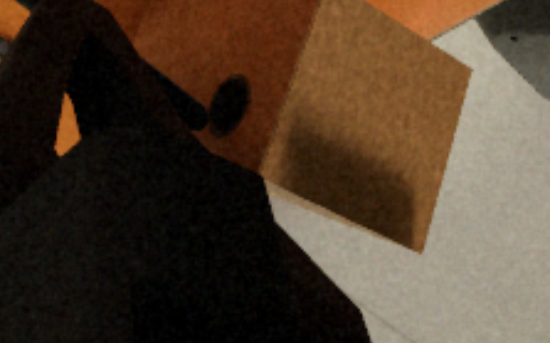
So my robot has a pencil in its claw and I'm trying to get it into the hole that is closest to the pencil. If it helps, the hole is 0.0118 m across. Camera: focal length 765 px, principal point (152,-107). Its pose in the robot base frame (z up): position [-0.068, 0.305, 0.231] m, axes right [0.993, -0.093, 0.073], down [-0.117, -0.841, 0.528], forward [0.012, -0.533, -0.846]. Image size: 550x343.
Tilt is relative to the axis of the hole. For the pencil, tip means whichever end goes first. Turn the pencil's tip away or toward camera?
away
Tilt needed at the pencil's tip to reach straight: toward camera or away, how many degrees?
Away, 11°
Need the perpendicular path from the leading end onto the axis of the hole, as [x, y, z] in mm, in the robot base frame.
[3.9, 4.2, -2.0]
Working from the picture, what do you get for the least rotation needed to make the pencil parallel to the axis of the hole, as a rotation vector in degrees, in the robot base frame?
[10, 11, 1]
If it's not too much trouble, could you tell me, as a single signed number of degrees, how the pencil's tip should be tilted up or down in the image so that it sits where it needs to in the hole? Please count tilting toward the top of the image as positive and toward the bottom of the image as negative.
+10°
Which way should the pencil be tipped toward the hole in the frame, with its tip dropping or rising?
rising
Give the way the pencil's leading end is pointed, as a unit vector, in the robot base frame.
[0.69, -0.67, 0.26]
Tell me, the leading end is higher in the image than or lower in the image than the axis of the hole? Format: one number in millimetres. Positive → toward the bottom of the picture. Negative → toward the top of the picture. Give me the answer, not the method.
5.8
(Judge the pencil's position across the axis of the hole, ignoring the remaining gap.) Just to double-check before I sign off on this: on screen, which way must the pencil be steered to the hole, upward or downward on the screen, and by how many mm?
Upward, 5.8 mm
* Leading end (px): (203,123)
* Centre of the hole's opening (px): (228,104)
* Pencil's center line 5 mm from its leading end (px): (185,109)
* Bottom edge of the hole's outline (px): (216,131)
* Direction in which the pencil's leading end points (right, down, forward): [0.77, 0.62, 0.15]
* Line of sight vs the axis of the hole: 56°
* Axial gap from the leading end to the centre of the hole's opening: 2.4 mm
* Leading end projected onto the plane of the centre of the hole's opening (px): (212,127)
